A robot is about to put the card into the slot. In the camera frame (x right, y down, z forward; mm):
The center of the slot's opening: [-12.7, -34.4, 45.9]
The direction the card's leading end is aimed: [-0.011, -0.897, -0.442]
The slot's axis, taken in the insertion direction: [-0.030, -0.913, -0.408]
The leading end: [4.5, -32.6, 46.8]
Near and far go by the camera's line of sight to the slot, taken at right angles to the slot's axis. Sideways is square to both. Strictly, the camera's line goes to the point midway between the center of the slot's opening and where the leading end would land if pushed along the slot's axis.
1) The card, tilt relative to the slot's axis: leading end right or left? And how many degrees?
right, 1°

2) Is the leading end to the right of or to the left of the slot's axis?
right

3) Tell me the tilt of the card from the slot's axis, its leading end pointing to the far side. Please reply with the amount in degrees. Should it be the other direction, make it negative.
-2
